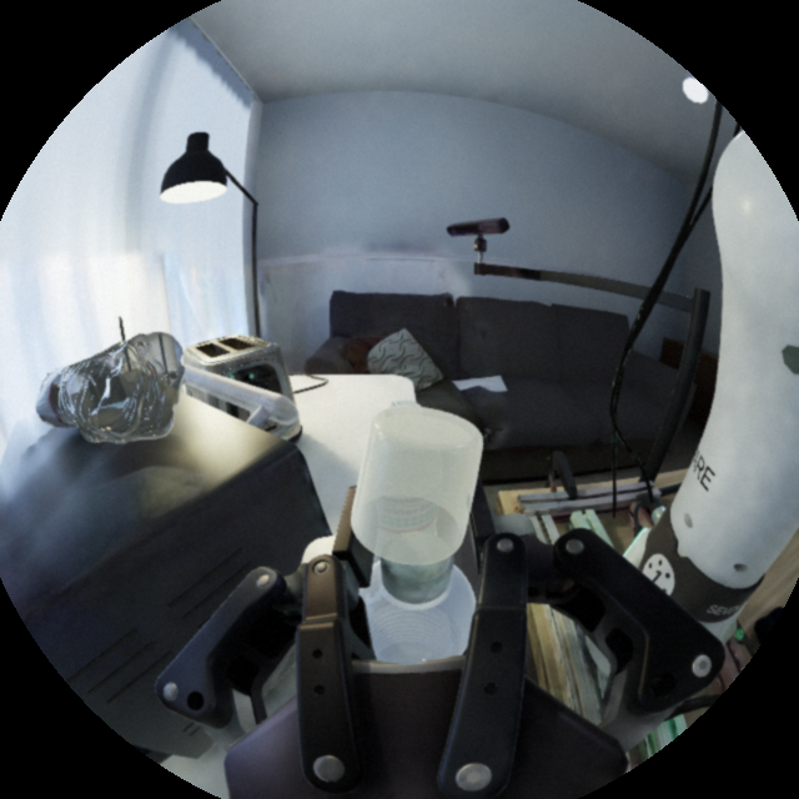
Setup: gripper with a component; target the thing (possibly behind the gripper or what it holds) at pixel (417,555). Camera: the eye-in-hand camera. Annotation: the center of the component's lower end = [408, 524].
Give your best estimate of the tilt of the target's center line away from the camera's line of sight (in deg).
36.5 degrees
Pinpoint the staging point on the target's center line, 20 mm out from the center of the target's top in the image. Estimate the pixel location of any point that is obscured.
[420, 519]
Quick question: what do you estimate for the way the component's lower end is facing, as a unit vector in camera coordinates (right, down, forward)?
[-0.15, 0.95, 0.27]
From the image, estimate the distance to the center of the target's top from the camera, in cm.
11.5 cm
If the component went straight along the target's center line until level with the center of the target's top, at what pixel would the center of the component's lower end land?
[407, 547]
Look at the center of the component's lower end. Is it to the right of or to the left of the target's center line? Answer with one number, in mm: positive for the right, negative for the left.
-4
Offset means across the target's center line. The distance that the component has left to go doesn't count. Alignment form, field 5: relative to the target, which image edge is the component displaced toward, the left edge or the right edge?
Left edge
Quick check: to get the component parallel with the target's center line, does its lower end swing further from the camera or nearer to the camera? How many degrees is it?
further, 8.4 degrees
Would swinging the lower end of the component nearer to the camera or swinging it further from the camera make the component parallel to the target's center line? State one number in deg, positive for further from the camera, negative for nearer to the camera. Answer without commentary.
8.4
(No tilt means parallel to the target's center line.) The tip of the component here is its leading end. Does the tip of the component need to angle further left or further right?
Further right
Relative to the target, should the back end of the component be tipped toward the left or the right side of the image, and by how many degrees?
Toward the left side, 7.6 degrees
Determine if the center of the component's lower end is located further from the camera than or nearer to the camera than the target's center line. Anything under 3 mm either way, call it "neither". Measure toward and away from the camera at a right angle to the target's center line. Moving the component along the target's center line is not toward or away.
further
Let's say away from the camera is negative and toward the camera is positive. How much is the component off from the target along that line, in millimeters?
-4 mm
